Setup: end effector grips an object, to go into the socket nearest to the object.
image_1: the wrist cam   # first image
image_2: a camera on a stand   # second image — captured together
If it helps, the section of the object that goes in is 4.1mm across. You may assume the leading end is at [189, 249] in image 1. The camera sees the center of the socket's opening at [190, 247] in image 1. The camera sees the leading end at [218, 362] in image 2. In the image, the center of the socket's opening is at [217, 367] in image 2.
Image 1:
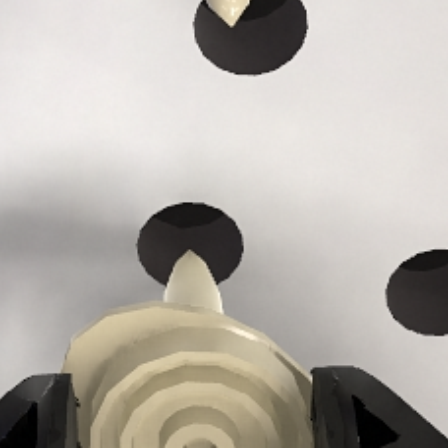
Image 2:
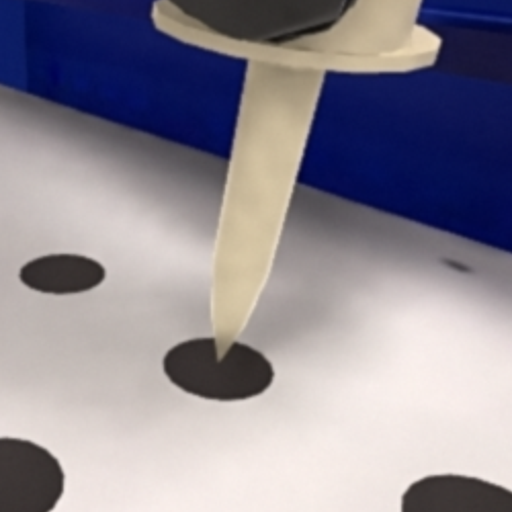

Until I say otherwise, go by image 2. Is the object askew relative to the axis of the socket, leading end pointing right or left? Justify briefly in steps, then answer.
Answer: Leading end at [218, 362]
30 mm back along its center line: [287, 63]
If it were straight, that would be at [225, 50]
The difference has a component of 60.8 px right
At about 12.3 px/mm, that's 60.8 / 12.3 = 4.9 mm
Its rear end leans asin(4.9 / 30) = 9° that way, so its leading end points left
Final answer: left

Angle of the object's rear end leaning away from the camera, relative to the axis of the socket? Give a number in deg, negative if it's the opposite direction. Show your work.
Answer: If it were straight, the object would be seen about 58° from end-on
It's seen about 54° from end-on
Its rear end leans 58 - 54 = 4° toward the camera, so its leading end points away from the camera
Final answer: -4
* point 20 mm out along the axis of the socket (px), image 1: [197, 378]
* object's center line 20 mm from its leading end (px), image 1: [194, 343]
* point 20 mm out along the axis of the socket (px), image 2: [222, 166]
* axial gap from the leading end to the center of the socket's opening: 0.4 mm
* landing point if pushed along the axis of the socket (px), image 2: [218, 367]
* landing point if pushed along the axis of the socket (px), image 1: [189, 246]

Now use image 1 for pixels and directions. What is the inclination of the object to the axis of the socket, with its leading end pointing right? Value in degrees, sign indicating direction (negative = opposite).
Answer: 0
